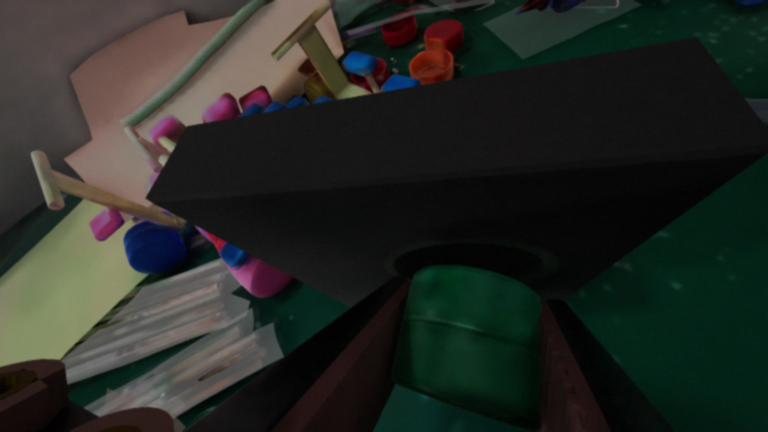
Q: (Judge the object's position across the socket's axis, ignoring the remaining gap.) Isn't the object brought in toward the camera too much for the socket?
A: No
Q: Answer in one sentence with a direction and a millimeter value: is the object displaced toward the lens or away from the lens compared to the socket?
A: It is displaced 2.6 mm away from the lens.
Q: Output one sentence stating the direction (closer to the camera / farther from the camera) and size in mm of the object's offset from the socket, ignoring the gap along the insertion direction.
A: The object is 2.6 mm farther from the camera.
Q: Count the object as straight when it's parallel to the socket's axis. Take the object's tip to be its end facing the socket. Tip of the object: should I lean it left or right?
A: Left.
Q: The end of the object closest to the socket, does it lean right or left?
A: It leans right.
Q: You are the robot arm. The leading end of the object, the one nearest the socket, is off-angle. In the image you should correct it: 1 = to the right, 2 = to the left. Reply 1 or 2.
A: 2
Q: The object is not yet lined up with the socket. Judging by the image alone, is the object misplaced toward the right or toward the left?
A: Toward the right
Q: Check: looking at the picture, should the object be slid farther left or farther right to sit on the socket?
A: Farther left
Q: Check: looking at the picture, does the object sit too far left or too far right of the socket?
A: Too far right
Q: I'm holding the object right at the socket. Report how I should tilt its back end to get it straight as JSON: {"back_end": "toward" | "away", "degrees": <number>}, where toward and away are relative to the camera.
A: {"back_end": "away", "degrees": 4.6}
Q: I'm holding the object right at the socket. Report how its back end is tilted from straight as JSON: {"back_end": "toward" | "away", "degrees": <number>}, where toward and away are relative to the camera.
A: {"back_end": "toward", "degrees": 4.6}
